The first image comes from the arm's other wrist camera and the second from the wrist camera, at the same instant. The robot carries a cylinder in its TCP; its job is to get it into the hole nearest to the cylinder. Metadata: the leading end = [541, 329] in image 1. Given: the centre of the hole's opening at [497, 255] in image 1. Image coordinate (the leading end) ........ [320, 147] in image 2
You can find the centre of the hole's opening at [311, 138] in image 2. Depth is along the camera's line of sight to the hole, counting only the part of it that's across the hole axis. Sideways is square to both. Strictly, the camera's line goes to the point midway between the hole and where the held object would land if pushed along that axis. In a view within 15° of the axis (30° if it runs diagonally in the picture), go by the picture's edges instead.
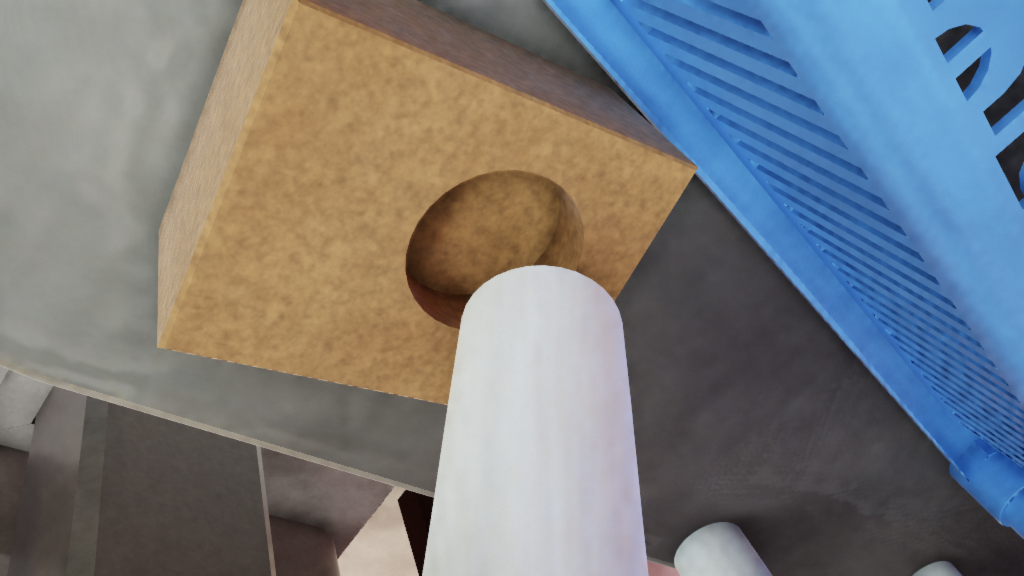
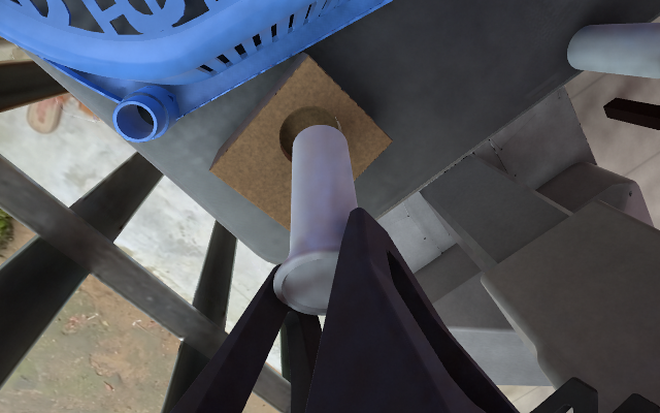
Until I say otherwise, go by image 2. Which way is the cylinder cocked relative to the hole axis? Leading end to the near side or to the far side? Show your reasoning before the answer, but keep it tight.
Leading end at [320, 147]
50 mm back along its center line: [326, 243]
If it were straight, that would be at [340, 195]
The difference has a component of 44.4 px to the far side
At about 3.01 px/mm, that's 44.4 / 3.01 = 14.8 mm
Its tail end leans asin(14.8 / 50) = 17° that way, so its leading end points to the near side
Answer: Near side
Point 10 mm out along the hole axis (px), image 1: [518, 291]
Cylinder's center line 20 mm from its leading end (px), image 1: [538, 434]
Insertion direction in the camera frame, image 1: [-0.31, -0.54, 0.78]
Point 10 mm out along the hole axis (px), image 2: [313, 144]
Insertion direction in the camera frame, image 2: [-0.14, -0.41, 0.90]
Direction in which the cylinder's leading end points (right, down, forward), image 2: [-0.06, -0.70, 0.71]
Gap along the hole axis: 17.2 mm
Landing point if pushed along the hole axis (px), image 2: [315, 137]
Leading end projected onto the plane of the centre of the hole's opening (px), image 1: [503, 264]
